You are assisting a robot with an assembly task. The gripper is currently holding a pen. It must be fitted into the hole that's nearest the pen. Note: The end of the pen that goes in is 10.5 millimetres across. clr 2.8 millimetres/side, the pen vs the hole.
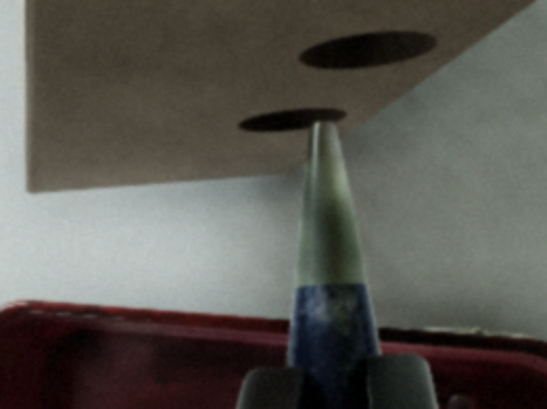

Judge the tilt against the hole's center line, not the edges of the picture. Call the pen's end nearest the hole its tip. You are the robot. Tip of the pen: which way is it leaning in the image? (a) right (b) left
a
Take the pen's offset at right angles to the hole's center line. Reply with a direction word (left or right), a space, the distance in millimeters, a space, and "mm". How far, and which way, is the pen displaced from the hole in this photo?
left 6.2 mm
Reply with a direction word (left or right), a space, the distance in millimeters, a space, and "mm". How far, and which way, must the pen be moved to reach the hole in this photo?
right 6.2 mm
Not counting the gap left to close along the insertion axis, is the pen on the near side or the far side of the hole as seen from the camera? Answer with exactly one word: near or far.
far
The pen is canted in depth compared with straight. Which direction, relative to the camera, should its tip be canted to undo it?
Toward the camera
